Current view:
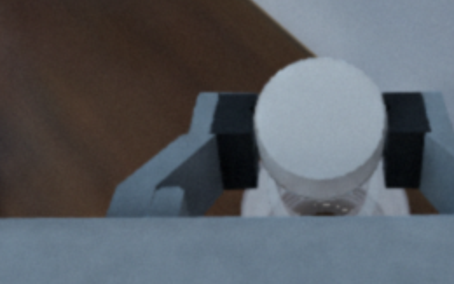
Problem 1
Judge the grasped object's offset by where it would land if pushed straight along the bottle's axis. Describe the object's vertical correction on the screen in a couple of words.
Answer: Move it down
